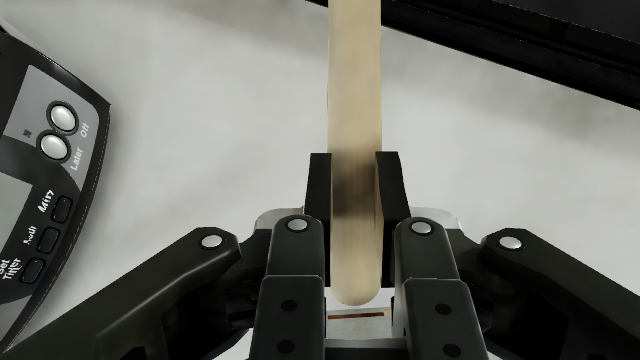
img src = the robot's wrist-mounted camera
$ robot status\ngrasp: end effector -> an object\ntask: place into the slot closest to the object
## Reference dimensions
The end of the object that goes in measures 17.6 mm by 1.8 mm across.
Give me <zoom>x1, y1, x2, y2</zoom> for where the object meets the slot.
<zoom>270, 120, 510, 360</zoom>
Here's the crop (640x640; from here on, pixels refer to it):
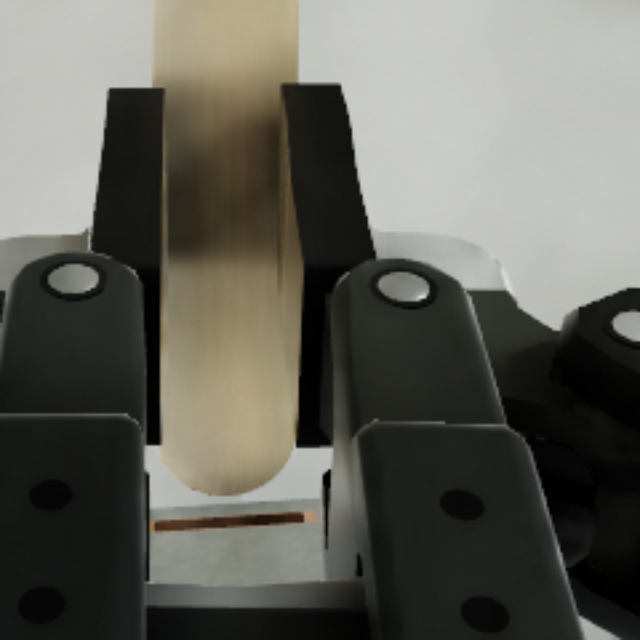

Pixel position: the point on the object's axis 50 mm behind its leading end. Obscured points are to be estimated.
(225, 106)

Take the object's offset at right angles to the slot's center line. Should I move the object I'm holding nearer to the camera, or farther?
I should move it nearer.

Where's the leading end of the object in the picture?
(224, 493)

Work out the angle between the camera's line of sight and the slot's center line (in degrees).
61 degrees

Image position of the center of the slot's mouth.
(228, 522)

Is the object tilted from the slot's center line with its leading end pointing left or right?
left

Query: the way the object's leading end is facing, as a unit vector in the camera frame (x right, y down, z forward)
[0.01, 0.97, 0.26]

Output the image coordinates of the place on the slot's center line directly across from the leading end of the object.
(228, 513)

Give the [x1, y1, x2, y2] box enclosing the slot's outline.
[153, 512, 305, 532]

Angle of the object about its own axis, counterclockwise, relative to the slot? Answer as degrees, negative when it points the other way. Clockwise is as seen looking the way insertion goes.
1

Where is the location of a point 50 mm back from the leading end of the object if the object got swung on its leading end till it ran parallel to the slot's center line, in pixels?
(194, 106)

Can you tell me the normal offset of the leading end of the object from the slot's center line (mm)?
5.2 mm
